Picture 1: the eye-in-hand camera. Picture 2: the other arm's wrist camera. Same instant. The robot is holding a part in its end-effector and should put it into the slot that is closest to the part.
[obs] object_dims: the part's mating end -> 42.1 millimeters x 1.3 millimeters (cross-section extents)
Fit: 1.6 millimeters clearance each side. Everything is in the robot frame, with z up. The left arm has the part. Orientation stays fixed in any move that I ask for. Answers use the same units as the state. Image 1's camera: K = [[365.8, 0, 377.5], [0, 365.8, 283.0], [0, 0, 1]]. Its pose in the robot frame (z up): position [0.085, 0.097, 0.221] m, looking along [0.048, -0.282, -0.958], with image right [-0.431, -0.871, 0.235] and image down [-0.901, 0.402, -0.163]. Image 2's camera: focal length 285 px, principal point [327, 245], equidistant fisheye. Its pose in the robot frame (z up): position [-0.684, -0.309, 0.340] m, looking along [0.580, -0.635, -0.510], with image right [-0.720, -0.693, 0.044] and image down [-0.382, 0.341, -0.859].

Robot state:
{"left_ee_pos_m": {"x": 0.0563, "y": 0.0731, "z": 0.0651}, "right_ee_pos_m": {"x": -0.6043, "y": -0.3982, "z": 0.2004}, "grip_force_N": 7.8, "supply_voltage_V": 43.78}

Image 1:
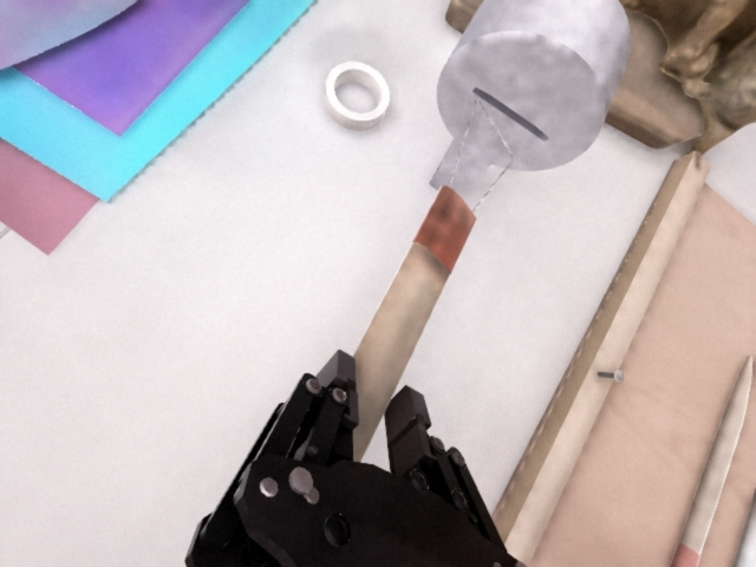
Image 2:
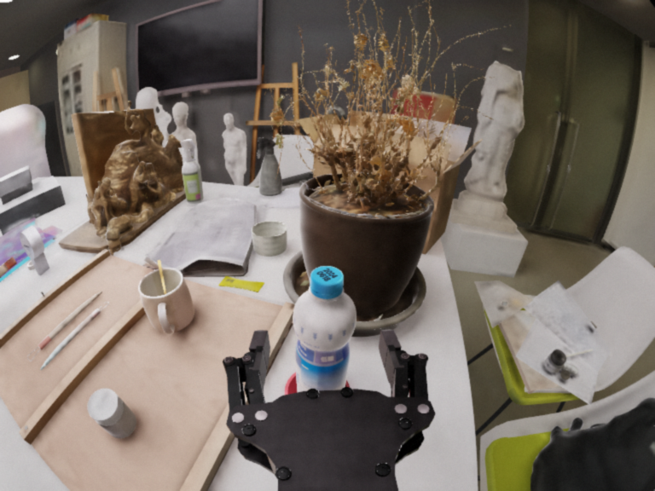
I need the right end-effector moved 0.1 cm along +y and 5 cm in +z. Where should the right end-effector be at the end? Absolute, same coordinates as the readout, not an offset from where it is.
{"x": -0.6043, "y": -0.3972, "z": 0.2504}
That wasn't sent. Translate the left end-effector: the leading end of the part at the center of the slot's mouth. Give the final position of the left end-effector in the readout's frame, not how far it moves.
{"x": 0.0572, "y": 0.0705, "z": 0.0751}
